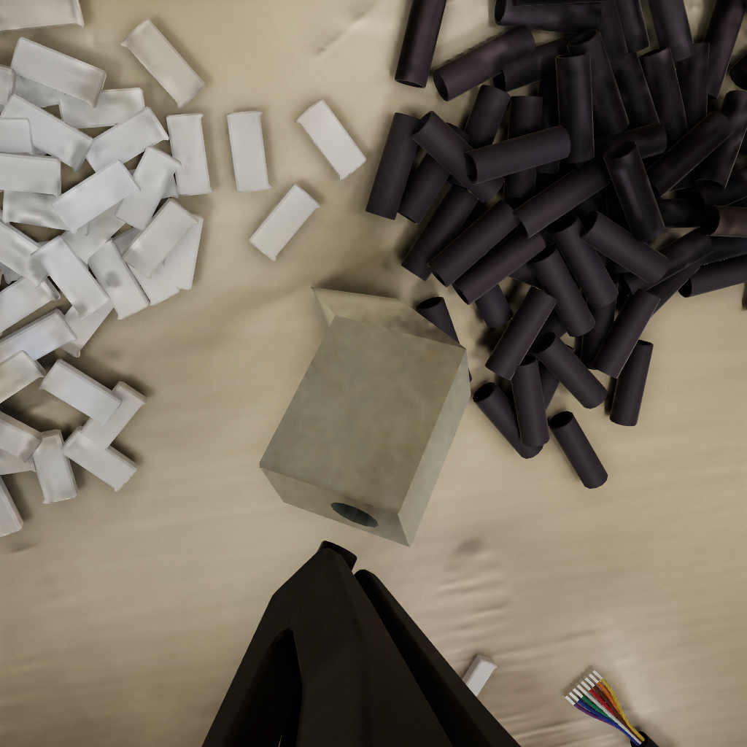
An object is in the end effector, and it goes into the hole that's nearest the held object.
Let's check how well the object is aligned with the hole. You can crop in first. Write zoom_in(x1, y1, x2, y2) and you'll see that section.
zoom_in(300, 490, 400, 590)
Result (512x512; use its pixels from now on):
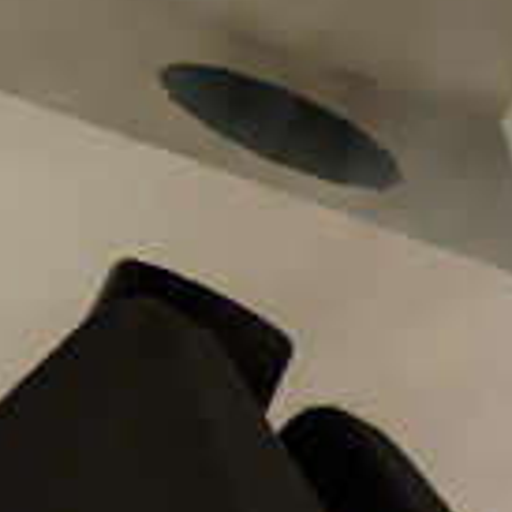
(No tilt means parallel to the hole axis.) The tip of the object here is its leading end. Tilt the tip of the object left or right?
Left
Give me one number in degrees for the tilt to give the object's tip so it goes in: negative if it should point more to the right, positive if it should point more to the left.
+2°
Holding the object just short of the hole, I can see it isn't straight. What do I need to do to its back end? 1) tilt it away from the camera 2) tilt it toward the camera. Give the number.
2
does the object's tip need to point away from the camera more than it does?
yes
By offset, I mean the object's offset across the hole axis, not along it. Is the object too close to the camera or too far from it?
Too far
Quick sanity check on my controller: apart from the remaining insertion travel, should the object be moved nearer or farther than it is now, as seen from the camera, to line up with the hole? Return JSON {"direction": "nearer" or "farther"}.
{"direction": "nearer"}
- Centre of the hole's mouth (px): x=280, y=126
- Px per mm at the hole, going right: 31.0
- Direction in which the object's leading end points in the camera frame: [0.42, -0.83, 0.36]
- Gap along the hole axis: 5.1 mm
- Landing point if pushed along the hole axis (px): x=267, y=162
